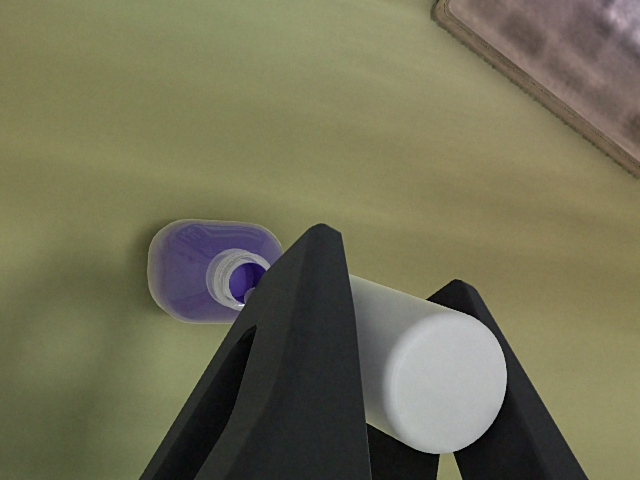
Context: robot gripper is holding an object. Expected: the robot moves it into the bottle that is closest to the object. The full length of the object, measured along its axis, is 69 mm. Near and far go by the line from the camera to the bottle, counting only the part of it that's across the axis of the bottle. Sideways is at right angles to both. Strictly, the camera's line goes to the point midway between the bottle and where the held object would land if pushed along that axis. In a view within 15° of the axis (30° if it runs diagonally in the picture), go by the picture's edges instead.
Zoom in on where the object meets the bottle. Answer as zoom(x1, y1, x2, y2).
zoom(130, 180, 310, 360)
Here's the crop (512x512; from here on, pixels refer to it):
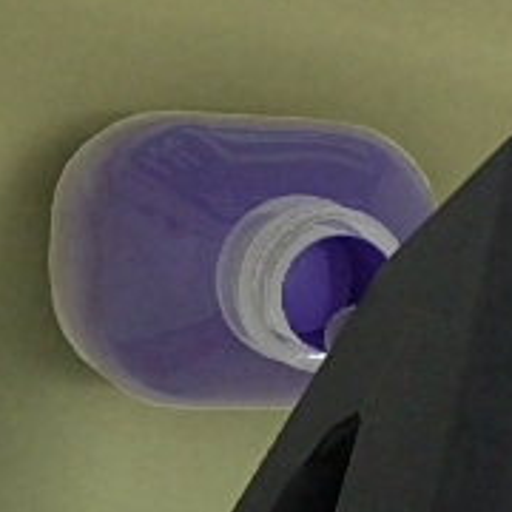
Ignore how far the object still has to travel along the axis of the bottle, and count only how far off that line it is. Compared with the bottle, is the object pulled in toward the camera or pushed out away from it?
Pulled in
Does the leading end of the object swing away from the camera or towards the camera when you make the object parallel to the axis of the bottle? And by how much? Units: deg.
Hard to tell from this view: probably between 7° towards and 37° away. I'd look again from closer, or from another side.
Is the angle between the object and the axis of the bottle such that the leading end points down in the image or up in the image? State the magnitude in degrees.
Can't tell exactly from this view: somewhere between 16° up and 28° down. A closer look or another angle would help.
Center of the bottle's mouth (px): (341, 294)
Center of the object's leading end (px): (347, 334)
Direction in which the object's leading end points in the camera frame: [-0.36, -0.05, 0.93]
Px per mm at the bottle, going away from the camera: 12.6
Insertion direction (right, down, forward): [-0.36, -0.05, 0.93]
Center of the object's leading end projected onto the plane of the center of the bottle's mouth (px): (258, 294)
